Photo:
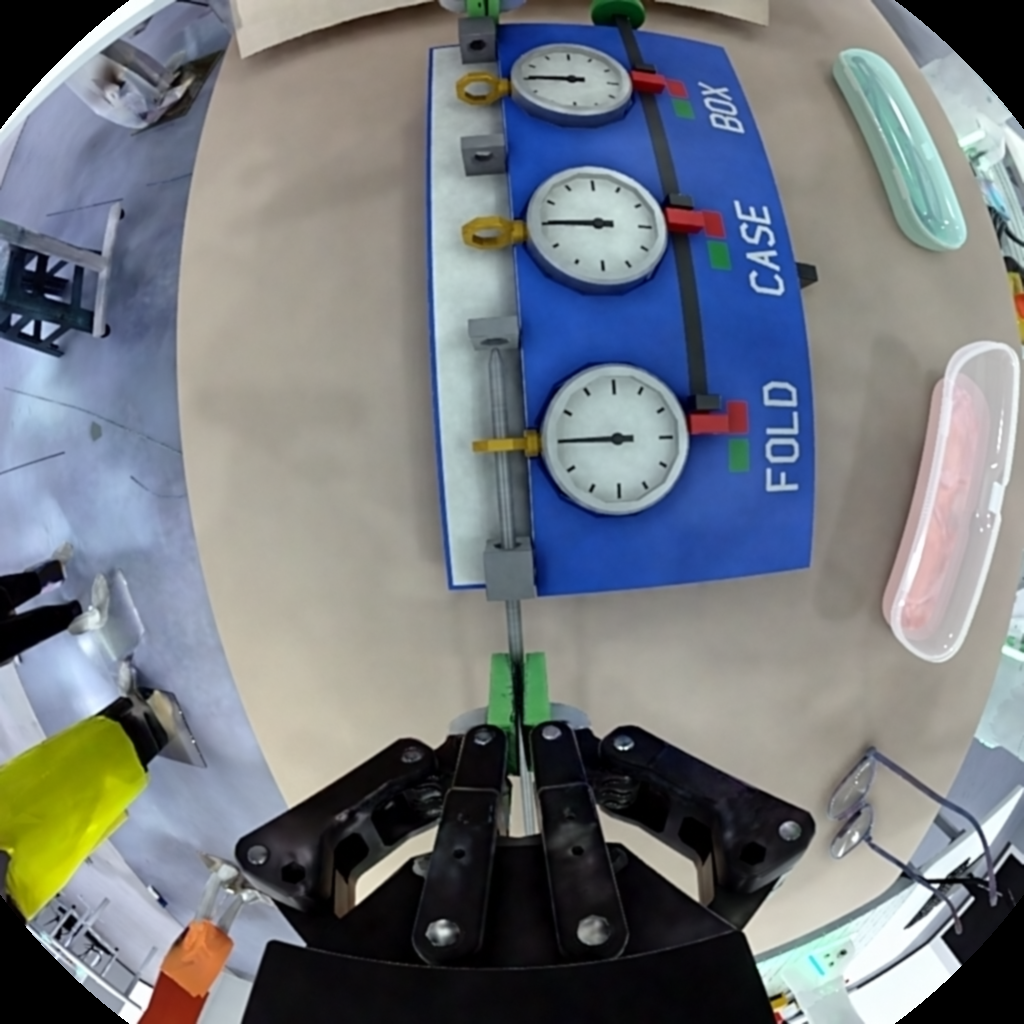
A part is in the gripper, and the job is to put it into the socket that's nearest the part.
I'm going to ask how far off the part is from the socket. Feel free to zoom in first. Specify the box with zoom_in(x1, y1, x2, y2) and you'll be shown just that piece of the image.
zoom_in(420, 320, 560, 460)
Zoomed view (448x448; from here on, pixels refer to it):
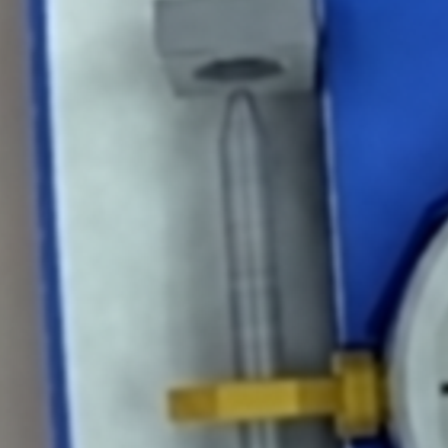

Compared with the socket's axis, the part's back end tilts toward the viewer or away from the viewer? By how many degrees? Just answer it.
Toward, 1°

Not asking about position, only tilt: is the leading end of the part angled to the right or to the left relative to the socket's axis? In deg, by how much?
Left, 1°

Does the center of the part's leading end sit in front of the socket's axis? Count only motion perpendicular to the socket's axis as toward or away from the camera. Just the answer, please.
Yes
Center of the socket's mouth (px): x=239, y=68
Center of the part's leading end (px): x=240, y=90
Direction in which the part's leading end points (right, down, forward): [-0.07, -0.99, -0.16]
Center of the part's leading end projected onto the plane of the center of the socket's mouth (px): x=238, y=63
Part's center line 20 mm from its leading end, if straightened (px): x=251, y=293
